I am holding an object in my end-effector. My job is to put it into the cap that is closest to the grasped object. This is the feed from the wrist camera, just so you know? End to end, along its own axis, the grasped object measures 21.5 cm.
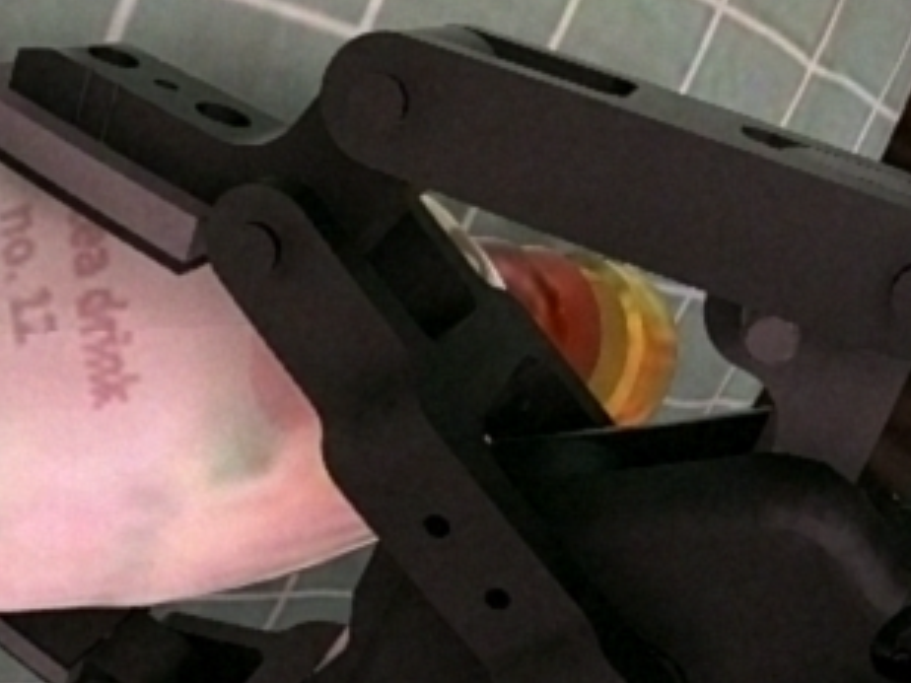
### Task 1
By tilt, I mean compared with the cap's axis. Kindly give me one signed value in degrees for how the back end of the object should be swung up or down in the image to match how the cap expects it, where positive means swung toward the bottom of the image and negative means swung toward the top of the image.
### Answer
-12°

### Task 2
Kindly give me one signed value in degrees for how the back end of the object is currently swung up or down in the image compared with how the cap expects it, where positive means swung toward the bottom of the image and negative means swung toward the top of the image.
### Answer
+12°

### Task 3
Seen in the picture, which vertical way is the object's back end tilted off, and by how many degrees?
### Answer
Down, 12°

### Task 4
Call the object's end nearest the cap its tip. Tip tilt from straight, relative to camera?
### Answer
5° away from the camera.

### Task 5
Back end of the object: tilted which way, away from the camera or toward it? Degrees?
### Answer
Toward the camera, 5°

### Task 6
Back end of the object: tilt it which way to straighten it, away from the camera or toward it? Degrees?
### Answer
Away from the camera, 5°

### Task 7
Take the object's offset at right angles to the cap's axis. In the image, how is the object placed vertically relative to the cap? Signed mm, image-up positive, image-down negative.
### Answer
+2.6 mm

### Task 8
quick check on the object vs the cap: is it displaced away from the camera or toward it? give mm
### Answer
toward the camera, 2.9 mm

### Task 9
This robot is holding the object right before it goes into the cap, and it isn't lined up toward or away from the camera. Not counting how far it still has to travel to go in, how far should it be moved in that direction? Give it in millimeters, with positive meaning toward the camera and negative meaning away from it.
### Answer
-2.9 mm
